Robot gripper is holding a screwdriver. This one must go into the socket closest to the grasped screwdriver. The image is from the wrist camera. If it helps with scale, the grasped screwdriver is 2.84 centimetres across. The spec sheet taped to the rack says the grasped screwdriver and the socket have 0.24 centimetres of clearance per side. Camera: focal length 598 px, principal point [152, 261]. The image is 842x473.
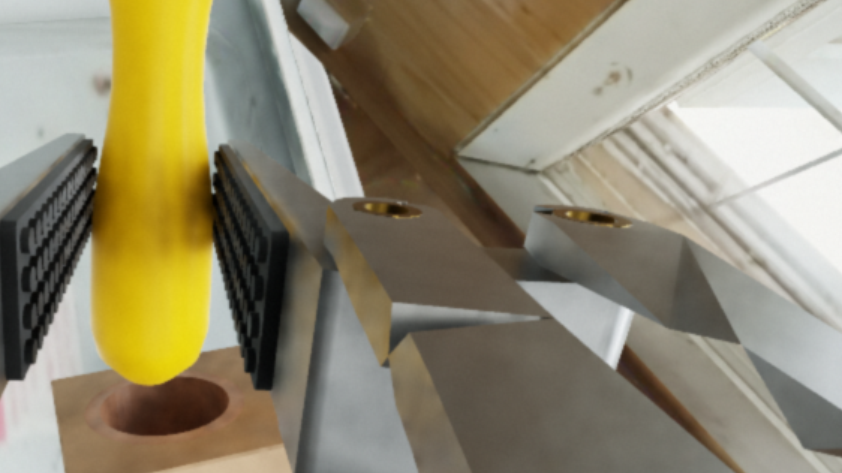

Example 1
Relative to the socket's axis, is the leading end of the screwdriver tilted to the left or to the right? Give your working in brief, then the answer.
Leading end at [148, 367]
50 mm back along its center line: [151, 177]
If it were straight, that would be at [125, 167]
The difference has a component of 24.8 px to the right
At about 4.49 px/mm, that's 24.8 / 4.49 = 5.5 mm
Its back end leans asin(5.5 / 50) = 6° that way, so its leading end points to the left
=> left
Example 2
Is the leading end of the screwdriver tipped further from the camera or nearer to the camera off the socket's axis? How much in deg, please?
further, 15°
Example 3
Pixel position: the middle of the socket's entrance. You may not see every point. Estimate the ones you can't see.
[164, 403]
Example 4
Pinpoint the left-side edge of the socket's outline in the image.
[99, 410]
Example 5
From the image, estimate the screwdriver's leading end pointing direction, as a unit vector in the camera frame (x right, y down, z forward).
[-0.02, 0.89, 0.46]
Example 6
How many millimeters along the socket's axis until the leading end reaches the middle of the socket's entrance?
11.0 mm
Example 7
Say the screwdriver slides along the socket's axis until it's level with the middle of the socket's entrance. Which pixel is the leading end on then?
[152, 407]
